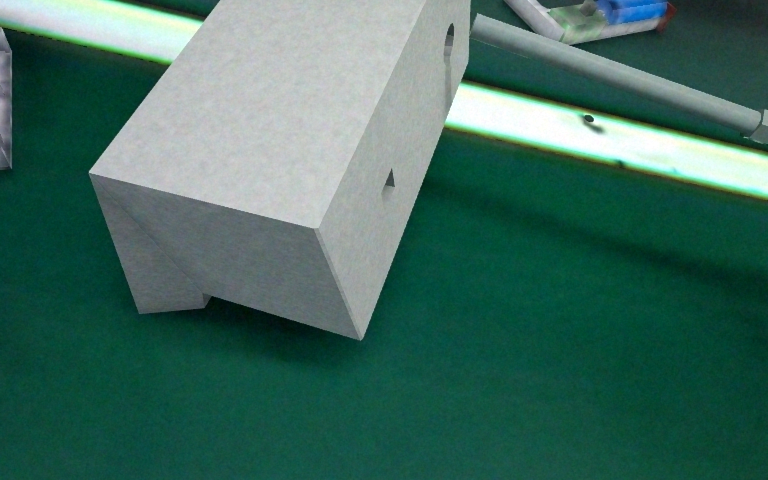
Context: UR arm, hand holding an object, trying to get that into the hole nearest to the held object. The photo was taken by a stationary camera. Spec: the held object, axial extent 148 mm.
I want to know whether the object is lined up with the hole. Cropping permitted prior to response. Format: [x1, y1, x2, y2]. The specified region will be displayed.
[440, 0, 630, 190]
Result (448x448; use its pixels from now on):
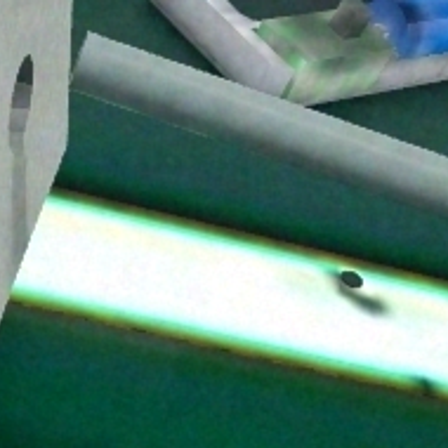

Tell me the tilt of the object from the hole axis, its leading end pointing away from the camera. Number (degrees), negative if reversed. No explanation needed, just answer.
-13

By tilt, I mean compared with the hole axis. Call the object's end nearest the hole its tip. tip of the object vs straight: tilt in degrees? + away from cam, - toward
-13°

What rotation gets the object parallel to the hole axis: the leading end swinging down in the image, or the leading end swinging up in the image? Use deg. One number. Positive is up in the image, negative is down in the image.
-11

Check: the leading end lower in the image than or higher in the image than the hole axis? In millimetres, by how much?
6 mm higher

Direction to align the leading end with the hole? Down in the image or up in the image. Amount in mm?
6 mm down

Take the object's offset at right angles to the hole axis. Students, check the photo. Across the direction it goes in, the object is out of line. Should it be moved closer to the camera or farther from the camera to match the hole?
Farther

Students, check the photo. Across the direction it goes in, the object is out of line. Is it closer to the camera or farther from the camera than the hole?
Closer
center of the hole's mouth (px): (21, 104)
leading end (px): (77, 60)
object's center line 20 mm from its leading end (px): (227, 112)
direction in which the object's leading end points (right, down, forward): [-0.95, -0.32, -0.03]
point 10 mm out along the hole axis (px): (96, 114)
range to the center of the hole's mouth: 17.2 cm
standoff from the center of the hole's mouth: 7 mm
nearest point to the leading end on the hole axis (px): (72, 111)
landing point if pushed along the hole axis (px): (24, 53)
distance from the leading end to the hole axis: 7 mm
